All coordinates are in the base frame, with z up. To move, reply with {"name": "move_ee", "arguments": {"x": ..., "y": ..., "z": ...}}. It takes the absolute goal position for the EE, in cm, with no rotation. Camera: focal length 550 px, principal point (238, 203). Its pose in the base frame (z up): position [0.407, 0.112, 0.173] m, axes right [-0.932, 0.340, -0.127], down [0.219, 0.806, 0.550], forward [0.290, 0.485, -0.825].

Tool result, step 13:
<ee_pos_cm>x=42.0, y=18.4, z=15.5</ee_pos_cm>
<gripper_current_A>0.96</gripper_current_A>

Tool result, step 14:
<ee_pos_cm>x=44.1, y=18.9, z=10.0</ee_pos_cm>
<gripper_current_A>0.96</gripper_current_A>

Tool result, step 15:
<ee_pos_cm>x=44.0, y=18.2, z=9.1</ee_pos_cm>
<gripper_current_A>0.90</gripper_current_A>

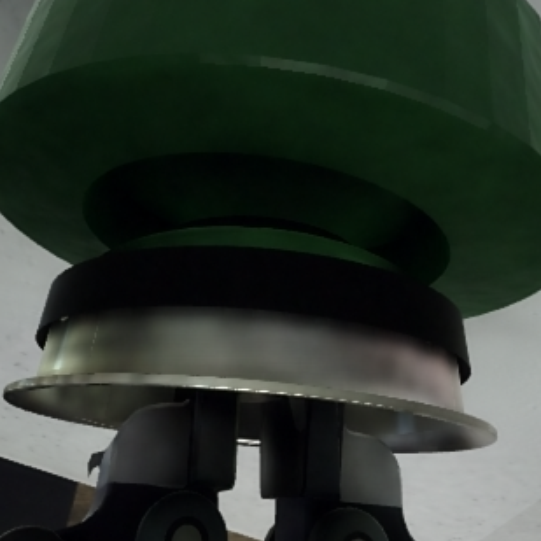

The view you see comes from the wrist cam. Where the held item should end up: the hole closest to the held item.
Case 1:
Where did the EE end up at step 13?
x=42.0, y=18.4, z=15.5
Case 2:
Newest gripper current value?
0.90 A
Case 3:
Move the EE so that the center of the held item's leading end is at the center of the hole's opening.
{"name": "move_ee", "arguments": {"x": 44.1, "y": 18.4, "z": 8.4}}
